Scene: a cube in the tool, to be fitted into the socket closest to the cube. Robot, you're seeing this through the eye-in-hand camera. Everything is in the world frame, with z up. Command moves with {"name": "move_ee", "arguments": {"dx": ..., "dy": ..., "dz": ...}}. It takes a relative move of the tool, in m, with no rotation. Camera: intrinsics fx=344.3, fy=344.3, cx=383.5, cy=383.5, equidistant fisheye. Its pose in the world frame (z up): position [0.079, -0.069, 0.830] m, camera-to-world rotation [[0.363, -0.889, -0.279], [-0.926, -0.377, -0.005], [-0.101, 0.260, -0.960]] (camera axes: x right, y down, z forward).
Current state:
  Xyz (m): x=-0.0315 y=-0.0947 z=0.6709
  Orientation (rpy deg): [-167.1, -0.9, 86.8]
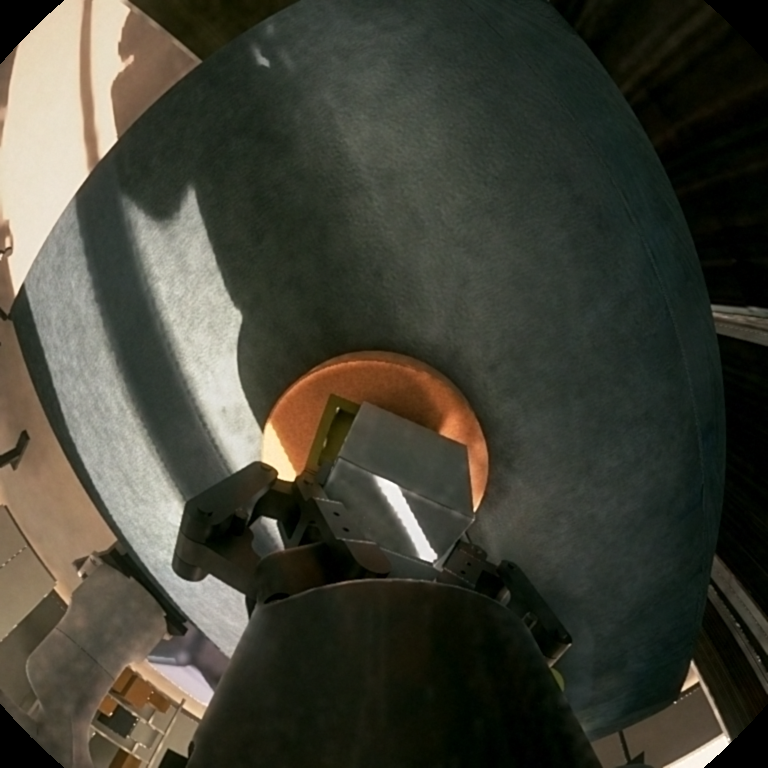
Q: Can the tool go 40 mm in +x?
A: {"name": "move_ee", "arguments": {"dx": 0.0400, "dy": 0.0000, "dz": 0.0000}}
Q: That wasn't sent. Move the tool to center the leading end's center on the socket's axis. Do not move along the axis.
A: {"name": "move_ee", "arguments": {"dx": -0.0157, "dy": 0.0111, "dz": 0.0000}}
